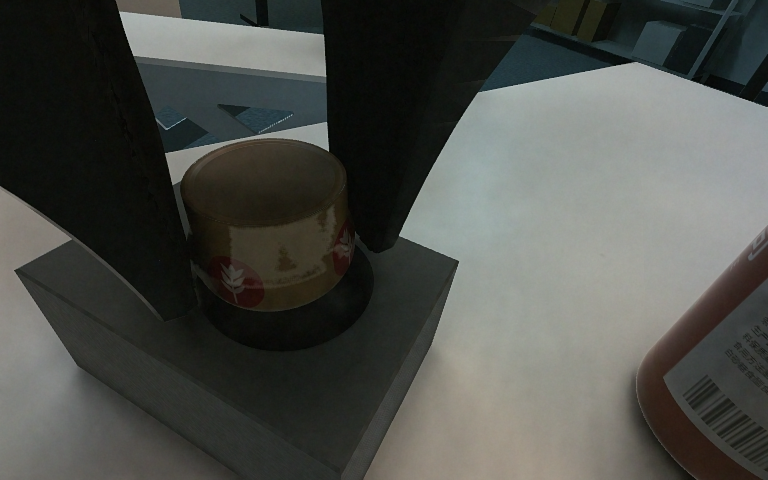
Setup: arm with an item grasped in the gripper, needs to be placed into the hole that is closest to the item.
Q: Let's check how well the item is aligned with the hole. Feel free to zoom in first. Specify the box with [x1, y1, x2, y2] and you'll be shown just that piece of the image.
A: [130, 70, 430, 370]
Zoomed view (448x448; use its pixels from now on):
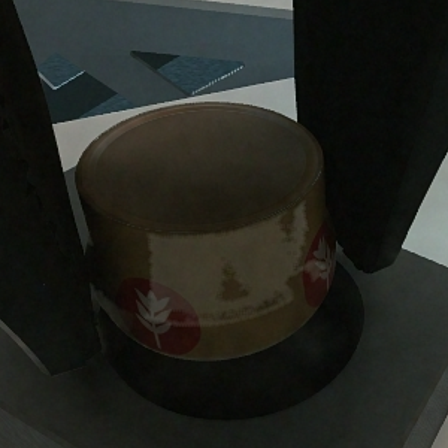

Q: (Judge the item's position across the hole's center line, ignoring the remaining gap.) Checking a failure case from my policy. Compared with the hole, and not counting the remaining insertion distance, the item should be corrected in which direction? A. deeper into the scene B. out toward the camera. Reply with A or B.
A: B

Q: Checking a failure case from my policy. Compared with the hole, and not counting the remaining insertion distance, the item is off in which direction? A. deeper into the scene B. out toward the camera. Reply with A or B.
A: A

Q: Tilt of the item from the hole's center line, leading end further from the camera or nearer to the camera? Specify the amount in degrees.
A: 0°

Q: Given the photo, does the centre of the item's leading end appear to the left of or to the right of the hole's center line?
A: Left

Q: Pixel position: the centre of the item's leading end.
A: x=220, y=272

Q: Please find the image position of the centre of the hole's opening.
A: x=236, y=308

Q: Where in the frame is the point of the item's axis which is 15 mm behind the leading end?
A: x=209, y=195

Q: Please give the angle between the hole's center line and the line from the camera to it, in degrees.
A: 44°

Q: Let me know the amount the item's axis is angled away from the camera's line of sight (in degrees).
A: 47°

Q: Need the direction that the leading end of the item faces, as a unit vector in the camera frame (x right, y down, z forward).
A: [-0.07, 0.75, 0.66]

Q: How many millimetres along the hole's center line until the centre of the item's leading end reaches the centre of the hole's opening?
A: 3.4 mm

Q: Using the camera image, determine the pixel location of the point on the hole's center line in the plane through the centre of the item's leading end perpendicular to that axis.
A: x=236, y=292

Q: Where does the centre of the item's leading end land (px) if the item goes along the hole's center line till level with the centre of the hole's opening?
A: x=221, y=287

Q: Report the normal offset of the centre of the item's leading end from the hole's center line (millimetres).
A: 5.3 mm
